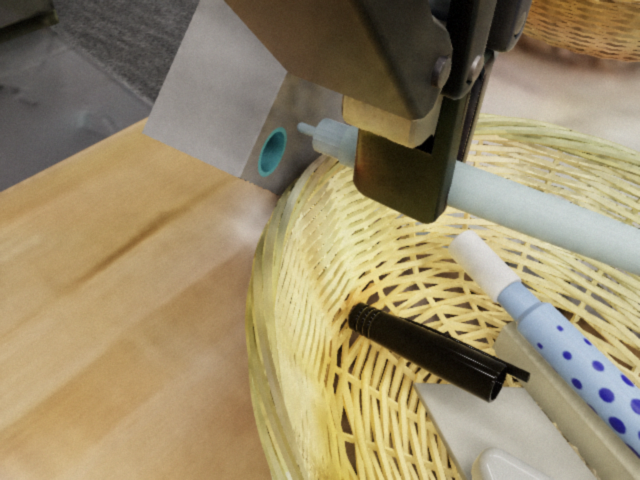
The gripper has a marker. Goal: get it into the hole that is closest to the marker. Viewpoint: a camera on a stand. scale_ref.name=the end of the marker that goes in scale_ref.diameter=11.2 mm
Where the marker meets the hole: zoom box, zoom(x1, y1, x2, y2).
zoom(180, 30, 360, 210)
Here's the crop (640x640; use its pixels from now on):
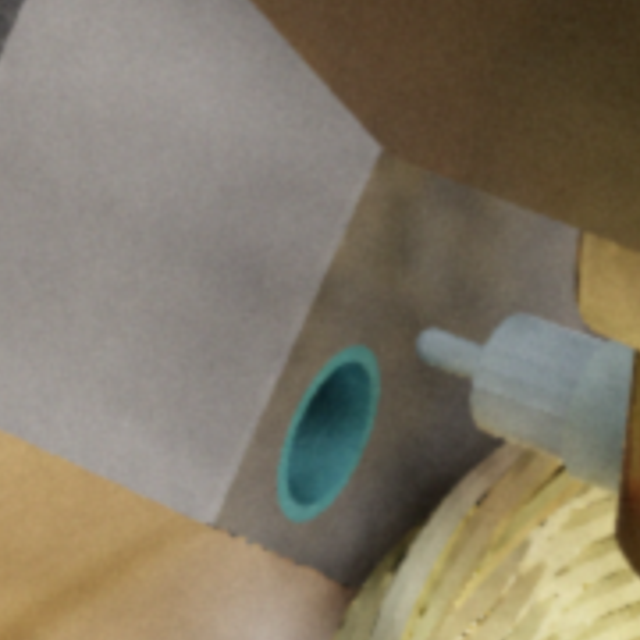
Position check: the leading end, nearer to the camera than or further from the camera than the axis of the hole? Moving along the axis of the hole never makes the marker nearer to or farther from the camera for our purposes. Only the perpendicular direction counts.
Nearer
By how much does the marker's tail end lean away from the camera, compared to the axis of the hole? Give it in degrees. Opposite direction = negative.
-7
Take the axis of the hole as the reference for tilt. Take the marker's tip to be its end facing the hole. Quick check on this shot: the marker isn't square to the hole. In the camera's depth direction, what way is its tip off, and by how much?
Away from the camera, 7°
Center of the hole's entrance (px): (329, 434)
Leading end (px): (418, 340)
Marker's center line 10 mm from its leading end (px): (526, 380)
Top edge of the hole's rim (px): (359, 362)
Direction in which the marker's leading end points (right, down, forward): [-0.83, -0.38, 0.41]
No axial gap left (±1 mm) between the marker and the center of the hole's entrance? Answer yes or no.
No
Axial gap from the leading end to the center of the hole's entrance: 0.44 cm
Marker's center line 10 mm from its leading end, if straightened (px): (531, 387)
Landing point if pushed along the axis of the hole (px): (370, 320)
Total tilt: 7°
